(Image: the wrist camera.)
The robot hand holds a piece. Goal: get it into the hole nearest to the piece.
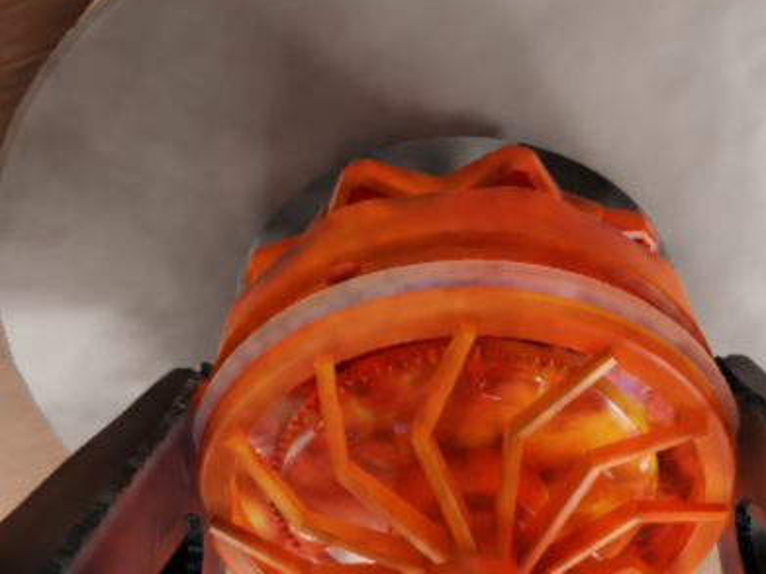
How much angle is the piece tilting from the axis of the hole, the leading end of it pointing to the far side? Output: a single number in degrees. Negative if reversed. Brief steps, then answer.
If it were straight, the piece would be seen about 42° from end-on
It's seen about 44° from end-on
Its back end leans 44 - 42 = 2° to the far side, so its leading end points to the near side
So: -2
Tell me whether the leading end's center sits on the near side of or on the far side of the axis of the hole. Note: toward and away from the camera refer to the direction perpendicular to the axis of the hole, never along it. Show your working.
Leading end at (458, 321), hole at (457, 325)
Gap along the axis ≈ 3.4 mm
Pushed straight in, it lands at (457, 301)
Its miss has a component of 24.5 px to the near side
Scale that way ≈ 6.42 px/mm
Offset = 24.5 / 6.42 = 3.8 mm
So: Near side
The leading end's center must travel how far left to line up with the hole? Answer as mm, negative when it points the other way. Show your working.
Leading end at (458, 321), hole at (457, 325)
Gap along the axis ≈ 3.4 mm
Pushed straight in, it lands at (457, 301)
Its miss has a component of 2.0 px right
Scale that way ≈ 8.38 px/mm
Offset = 2.0 / 8.38 = 0.2 mm
So: 0.2
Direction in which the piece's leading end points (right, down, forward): [-0.01, -0.50, 0.87]
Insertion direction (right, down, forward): [-0.02, -0.48, 0.88]
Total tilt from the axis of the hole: 1°
